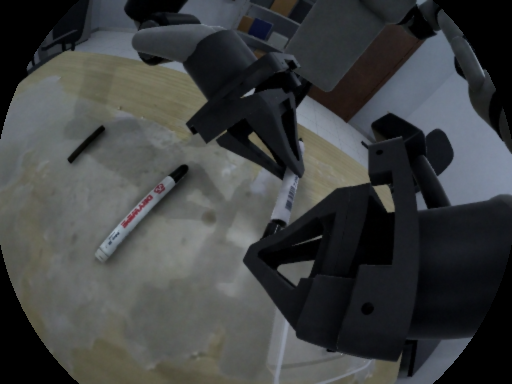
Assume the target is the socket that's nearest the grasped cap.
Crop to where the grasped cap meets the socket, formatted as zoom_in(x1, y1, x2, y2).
zoom_in(230, 170, 330, 270)
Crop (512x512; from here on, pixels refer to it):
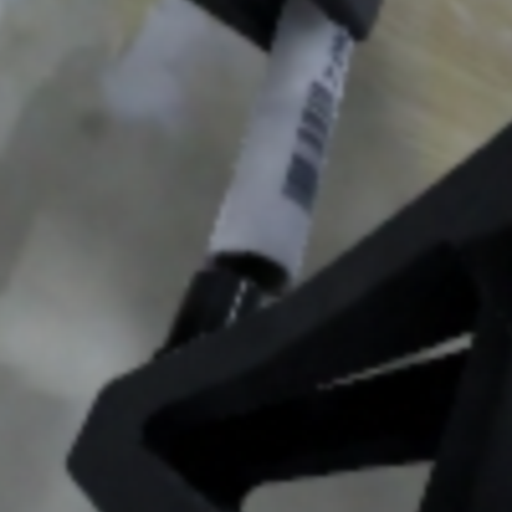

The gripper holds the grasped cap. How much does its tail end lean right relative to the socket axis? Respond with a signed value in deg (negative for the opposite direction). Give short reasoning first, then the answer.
Leading end at x=227, y=287
10 mm back along its center line: x=206, y=345
If it were straight, that would be at x=209, y=345
The difference has a component of 3.1 px left
At about 6.91 px/mm, that's 3.1 / 6.91 = 0.4 mm
Its tail end leans asin(0.4 / 10) = 2° that way, so its leading end points right
So: -2

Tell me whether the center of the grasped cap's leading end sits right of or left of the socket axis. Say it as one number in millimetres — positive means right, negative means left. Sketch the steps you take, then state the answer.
Leading end at x=227, y=287, socket at x=249, y=274
Gap along the axis ≈ 3.0 mm
Pushed straight in, it lands at x=232, y=270
Its miss has a component of 17.1 px left
Scale that way ≈ 6.6 px/mm
Offset = 17.1 / 6.6 = 2.6 mm
So: -2.6

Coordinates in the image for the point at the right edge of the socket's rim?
x=287, y=285

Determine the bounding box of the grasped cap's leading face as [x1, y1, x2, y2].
[190, 266, 265, 307]

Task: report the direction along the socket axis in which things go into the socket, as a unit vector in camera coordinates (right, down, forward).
[0.31, -0.74, 0.60]

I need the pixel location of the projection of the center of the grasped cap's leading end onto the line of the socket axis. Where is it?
x=244, y=291

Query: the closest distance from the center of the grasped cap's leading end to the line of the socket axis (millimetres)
2.6
